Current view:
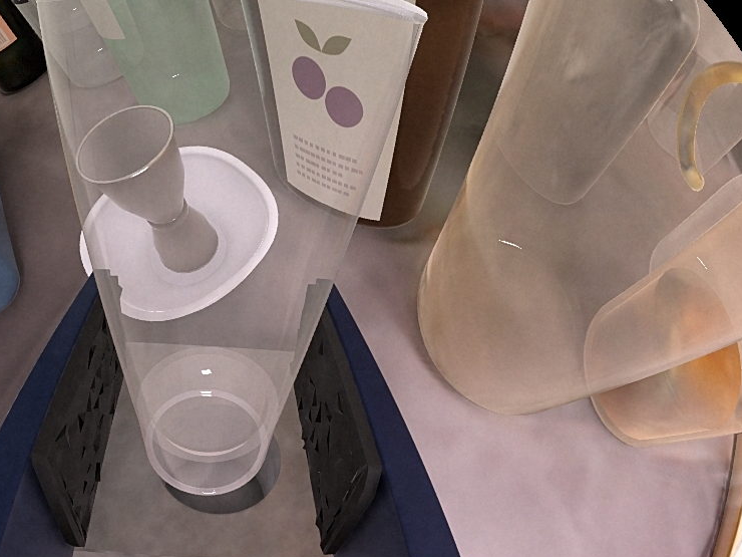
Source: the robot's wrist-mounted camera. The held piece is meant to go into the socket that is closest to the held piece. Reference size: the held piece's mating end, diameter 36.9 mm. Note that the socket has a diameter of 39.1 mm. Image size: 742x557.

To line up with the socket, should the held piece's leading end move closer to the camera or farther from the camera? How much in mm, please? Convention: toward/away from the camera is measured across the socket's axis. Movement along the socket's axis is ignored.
3.1 mm farther
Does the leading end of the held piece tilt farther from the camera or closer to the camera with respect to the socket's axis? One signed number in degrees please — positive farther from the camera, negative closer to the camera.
1
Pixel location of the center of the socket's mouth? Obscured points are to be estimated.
[218, 455]
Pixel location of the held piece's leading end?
[206, 440]
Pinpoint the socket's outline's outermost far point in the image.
[222, 404]
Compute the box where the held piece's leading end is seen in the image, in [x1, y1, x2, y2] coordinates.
[145, 392, 266, 496]
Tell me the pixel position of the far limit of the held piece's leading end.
[211, 392]
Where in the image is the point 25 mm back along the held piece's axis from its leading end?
[208, 386]
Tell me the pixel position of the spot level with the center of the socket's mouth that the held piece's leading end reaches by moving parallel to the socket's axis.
[205, 462]
